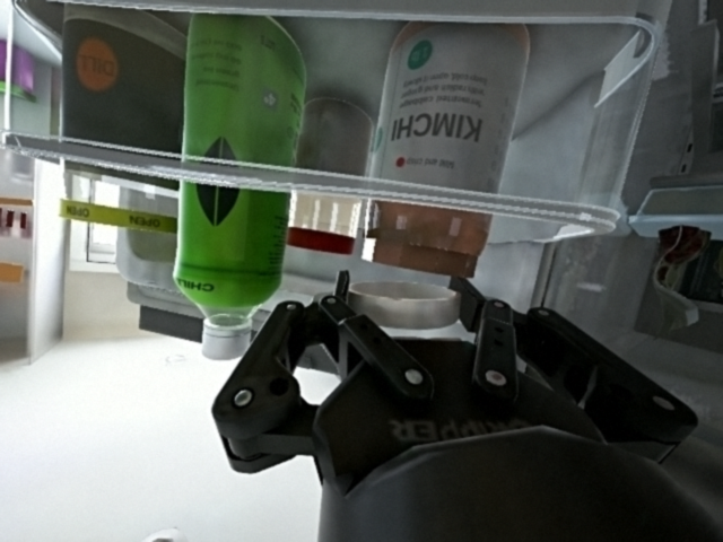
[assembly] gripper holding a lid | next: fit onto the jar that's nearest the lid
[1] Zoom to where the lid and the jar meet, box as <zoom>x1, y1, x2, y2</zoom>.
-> <zoom>310, 150, 540, 380</zoom>
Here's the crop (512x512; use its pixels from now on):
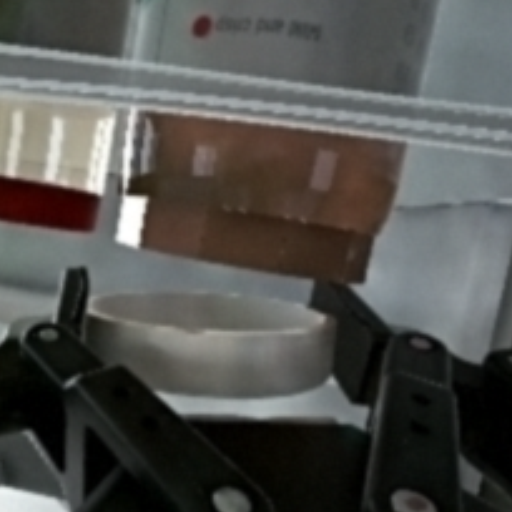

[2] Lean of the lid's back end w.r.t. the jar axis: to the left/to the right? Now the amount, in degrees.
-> Right, 7 degrees

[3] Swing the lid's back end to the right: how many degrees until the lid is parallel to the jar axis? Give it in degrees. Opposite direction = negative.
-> -7

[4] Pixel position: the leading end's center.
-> [202, 307]

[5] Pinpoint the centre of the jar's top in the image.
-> [234, 260]

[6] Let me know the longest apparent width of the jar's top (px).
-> 250 px

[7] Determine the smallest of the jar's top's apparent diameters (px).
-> 12 px

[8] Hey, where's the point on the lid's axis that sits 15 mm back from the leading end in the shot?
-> [200, 356]

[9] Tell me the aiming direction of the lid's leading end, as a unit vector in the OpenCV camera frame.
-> [0.03, -1.00, -0.09]

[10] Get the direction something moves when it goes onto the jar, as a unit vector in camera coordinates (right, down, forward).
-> [0.16, -0.98, -0.10]

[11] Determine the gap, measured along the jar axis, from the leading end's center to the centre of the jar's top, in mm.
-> 15.8 mm

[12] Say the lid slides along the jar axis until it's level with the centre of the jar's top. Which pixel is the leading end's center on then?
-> [212, 255]
